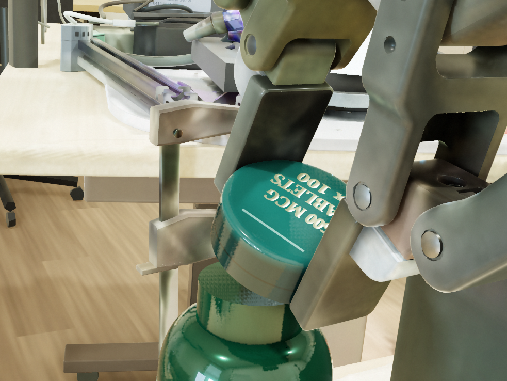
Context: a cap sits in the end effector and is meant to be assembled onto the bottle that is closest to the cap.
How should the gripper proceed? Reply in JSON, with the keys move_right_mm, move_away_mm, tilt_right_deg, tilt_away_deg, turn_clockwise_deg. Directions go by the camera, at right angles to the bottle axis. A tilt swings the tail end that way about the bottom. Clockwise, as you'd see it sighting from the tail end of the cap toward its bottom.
{"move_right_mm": -7.7, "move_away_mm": 8.2, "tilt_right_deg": -11, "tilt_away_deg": 21, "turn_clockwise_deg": 0}
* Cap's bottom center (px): (285, 247)
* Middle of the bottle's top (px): (253, 280)
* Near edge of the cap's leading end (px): (275, 303)
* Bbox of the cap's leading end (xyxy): [210, 195, 358, 307]
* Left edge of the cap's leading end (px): (210, 229)
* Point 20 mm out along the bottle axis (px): (259, 212)
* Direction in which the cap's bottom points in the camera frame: [-0.24, 0.75, 0.61]
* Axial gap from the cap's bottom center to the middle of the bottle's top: 14.1 mm
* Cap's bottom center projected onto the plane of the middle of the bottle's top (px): (280, 296)
